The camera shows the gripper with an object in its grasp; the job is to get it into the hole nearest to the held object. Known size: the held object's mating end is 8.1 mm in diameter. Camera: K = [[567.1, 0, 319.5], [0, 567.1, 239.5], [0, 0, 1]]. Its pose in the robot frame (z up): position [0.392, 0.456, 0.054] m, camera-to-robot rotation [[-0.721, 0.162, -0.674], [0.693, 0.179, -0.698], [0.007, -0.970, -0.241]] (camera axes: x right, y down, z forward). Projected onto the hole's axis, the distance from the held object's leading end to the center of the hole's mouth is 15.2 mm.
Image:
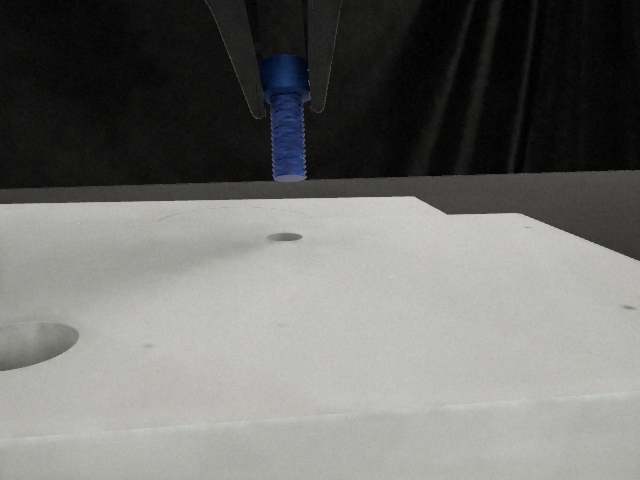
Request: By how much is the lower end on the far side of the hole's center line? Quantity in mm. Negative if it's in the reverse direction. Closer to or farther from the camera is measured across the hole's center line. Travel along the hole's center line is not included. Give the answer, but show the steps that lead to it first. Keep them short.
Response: Lower end at (289, 178), hole at (284, 236)
Gap along the axis ≈ 15.2 mm
Pushed straight in, it lands at (290, 240)
Its miss has a component of 4.4 px closer to the camera
Scale that way ≈ 0.97 px/mm
Offset = 4.4 / 0.97 = 4.5 mm
Answer: -4.5
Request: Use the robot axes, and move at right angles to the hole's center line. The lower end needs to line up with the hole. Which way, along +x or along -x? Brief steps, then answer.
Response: Move right ≈ -1.3 mm, along [-0.76, 0.65, 0.00]
Move farther from the camera ≈ 4.6 mm, along [-0.65, -0.76, 0.00]
x: -1.3 × -0.76 + 4.6 × -0.65 = -2.0 mm
Answer: -x
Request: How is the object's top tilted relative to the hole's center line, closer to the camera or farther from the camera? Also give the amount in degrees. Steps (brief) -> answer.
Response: If it were straight, the object would be seen about 82° from end-on
It's seen about 103° from end-on
Its top leans 103 - 82 = 21° farther from the camera, so its lower end points closer to the camera
Answer: 21° farther
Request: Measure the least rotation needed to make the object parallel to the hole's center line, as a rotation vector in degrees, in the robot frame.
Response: [-17, 12, 0]
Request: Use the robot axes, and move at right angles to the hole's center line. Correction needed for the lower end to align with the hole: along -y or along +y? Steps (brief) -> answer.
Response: Move right ≈ -1.3 mm, along [-0.76, 0.65, 0.00]
Move farther from the camera ≈ 4.6 mm, along [-0.65, -0.76, 0.00]
y: -1.3 × 0.65 + 4.6 × -0.76 = -4.3 mm
Answer: -y
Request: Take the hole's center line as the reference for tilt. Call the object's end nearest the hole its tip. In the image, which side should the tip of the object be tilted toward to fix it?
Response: Left
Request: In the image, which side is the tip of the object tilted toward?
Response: Right
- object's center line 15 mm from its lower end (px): (287, 117)
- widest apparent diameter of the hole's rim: 36 px
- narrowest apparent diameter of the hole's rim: 8 px
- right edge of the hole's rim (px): (302, 236)
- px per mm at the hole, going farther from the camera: 0.9
